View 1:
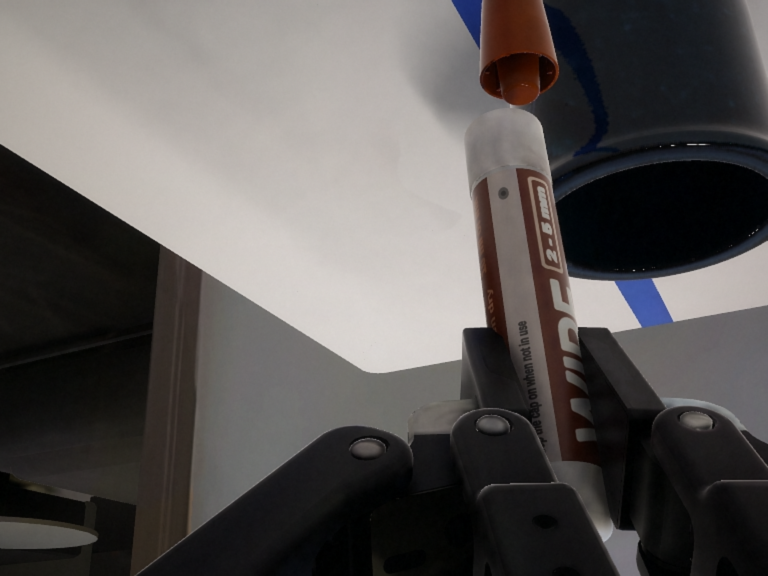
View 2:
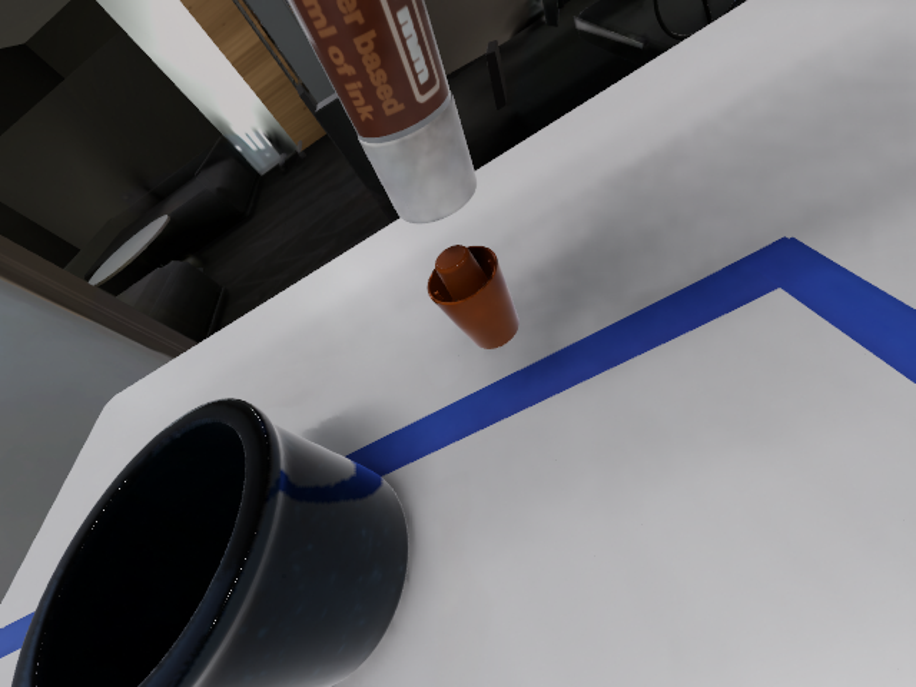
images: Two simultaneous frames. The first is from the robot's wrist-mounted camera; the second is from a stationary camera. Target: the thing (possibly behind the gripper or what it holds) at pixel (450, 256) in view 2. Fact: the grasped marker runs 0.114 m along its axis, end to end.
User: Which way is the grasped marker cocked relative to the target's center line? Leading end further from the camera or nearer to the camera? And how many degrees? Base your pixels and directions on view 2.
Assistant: Further, 5°
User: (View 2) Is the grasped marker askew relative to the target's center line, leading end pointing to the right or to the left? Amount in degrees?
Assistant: Left, 7°
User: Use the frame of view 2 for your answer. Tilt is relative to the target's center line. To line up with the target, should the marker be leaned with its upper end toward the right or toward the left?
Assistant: Its upper end should be leaned toward the left.
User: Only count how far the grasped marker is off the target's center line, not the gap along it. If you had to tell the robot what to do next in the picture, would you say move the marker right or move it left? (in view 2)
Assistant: I'd say move it left.
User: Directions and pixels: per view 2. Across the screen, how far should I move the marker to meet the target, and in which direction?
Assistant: 4 mm to the left
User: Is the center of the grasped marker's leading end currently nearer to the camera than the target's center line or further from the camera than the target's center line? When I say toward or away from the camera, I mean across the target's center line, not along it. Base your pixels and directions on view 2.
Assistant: Further
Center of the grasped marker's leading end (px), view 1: (502, 135)
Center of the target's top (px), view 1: (521, 96)
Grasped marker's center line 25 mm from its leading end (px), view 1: (516, 223)
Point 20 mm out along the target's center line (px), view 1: (528, 168)
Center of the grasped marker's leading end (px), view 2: (436, 195)
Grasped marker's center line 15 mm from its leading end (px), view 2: (406, 120)
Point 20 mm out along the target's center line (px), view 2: (402, 179)
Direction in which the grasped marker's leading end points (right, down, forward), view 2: [0.30, 0.53, 0.79]
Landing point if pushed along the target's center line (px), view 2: (460, 238)
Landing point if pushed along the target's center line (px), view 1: (498, 92)
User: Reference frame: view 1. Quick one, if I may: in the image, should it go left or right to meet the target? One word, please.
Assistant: right
